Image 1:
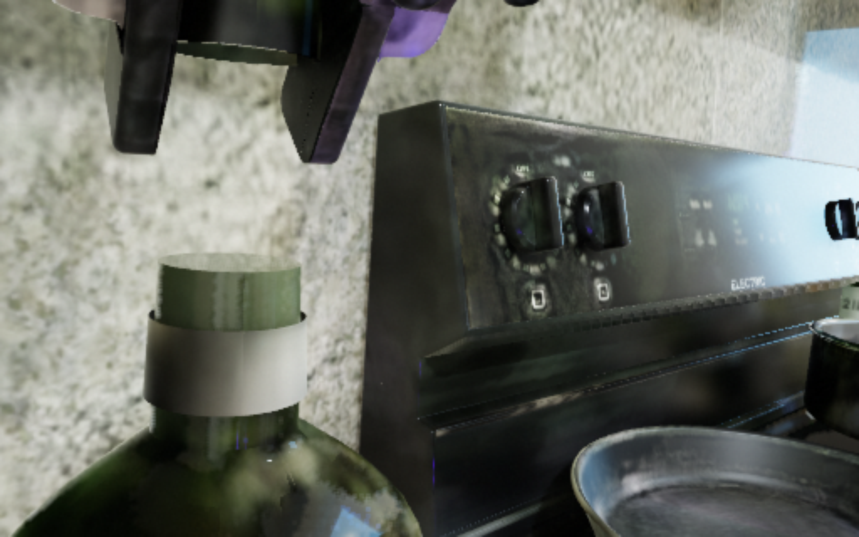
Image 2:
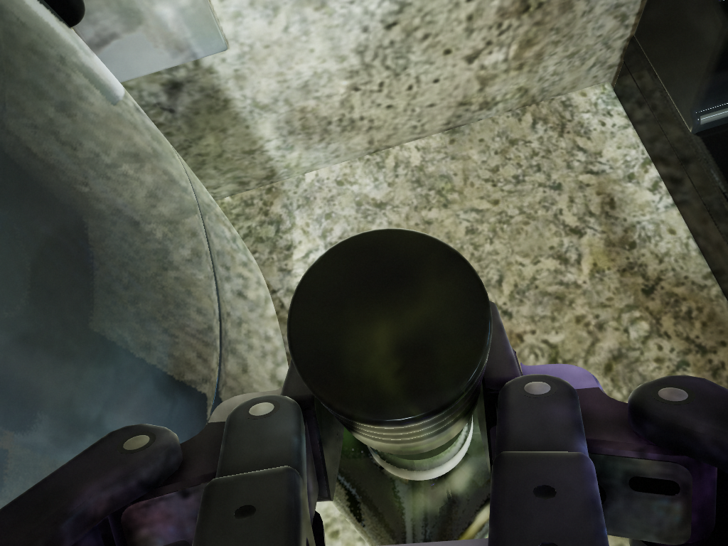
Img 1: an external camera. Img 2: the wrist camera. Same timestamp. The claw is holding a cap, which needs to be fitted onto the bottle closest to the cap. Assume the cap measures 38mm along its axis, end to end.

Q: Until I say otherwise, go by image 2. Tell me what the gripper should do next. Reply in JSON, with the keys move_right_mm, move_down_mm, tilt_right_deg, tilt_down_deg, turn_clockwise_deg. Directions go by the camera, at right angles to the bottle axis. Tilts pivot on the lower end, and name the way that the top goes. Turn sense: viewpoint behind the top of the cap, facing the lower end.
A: {"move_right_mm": 0.4, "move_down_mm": -2.1, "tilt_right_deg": 1, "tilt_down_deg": -1, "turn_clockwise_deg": 0}
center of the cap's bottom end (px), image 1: (237, 54)
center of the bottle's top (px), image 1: (231, 261)
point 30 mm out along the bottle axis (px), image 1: (236, 106)
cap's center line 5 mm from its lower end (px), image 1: (238, 26)
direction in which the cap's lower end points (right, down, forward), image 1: [-0.07, 0.98, 0.16]
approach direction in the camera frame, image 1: [-0.07, 0.99, 0.14]
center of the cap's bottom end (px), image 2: (403, 375)
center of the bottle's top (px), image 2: (413, 404)
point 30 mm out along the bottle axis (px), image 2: (407, 376)
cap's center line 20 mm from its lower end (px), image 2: (396, 350)
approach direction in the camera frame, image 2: [0.11, 0.38, 0.92]
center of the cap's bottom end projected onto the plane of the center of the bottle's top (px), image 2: (412, 413)
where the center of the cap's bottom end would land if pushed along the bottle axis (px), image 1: (231, 263)

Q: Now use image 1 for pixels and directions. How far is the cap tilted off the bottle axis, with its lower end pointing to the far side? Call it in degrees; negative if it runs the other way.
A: 1

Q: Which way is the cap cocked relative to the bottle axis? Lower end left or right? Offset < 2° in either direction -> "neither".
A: neither
